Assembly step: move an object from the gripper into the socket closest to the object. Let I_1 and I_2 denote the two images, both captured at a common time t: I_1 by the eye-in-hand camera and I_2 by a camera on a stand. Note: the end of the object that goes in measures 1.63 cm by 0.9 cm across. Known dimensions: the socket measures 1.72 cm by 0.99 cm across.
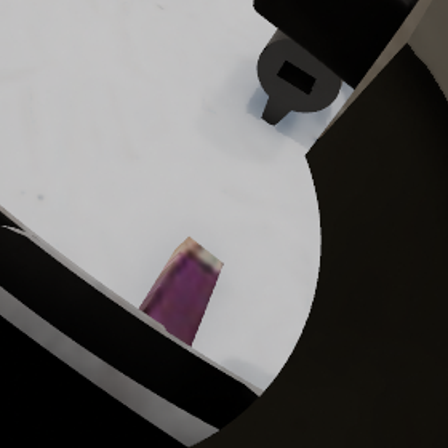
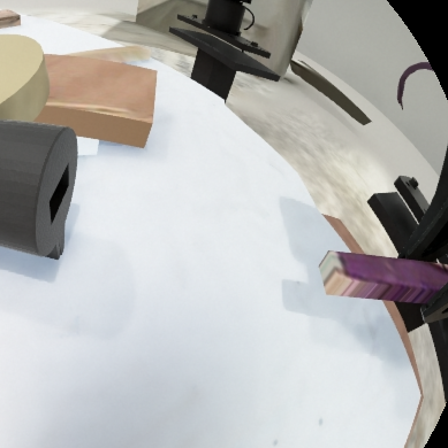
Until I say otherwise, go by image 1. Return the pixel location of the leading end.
[199, 255]

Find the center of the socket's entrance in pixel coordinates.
[297, 77]

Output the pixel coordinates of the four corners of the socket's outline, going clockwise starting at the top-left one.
[285, 59], [319, 80], [308, 95], [276, 75]

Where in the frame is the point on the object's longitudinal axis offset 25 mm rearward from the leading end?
[169, 314]

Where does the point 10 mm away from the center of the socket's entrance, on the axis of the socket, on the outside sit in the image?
[290, 90]

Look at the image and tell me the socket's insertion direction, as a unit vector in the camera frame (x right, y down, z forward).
[0.42, -0.59, 0.69]

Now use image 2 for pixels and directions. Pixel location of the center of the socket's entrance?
[60, 192]

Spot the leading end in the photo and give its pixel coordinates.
[326, 272]

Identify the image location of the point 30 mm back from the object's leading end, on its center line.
[376, 277]

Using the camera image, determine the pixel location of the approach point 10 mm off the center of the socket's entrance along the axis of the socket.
[93, 199]

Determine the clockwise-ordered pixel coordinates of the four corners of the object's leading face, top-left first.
[326, 250], [338, 279], [326, 294], [316, 265]

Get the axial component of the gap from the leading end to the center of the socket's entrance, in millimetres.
98.8 mm

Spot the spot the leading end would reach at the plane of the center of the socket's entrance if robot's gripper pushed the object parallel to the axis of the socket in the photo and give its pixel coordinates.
[60, 200]

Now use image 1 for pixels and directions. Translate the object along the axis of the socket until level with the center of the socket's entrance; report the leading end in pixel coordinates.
[294, 82]

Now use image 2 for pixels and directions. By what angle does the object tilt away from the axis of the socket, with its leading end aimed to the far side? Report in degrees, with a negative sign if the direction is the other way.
8

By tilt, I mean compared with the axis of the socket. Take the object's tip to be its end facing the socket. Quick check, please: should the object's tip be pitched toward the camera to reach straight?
Yes

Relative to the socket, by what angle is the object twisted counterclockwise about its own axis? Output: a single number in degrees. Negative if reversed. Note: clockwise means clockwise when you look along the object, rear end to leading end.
-8

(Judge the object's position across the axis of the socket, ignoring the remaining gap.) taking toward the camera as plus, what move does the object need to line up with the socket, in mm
+2.3 mm

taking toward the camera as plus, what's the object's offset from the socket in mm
-2.3 mm

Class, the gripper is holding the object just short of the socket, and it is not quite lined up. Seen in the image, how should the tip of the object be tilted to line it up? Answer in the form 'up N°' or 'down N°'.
up 9°

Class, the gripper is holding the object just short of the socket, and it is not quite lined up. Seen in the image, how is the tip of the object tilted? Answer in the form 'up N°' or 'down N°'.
down 9°

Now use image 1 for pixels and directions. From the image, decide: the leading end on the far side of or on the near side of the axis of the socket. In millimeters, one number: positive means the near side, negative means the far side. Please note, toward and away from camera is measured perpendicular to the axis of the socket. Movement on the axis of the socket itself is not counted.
-3.1

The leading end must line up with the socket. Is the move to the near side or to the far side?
Near side
